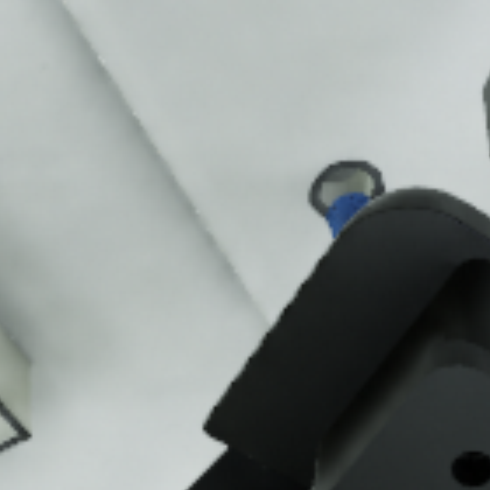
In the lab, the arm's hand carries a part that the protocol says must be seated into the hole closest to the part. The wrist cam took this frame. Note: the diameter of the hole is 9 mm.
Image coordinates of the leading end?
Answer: (351, 213)
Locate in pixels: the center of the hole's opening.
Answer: (347, 191)
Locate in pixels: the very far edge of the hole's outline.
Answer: (355, 212)
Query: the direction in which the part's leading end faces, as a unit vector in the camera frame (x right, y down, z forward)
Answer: [-0.32, -0.66, 0.68]
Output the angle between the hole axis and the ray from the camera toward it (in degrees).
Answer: 35
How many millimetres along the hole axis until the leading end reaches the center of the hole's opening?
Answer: 14 mm
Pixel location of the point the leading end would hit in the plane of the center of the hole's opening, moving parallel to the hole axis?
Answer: (334, 166)
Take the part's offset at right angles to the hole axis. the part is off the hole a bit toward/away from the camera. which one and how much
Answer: toward, 6 mm
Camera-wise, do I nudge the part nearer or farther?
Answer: farther
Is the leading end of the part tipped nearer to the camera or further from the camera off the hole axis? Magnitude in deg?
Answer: Unclear from this view: somewhere between 15° nearer and 14° further. A closer look or another angle would help.
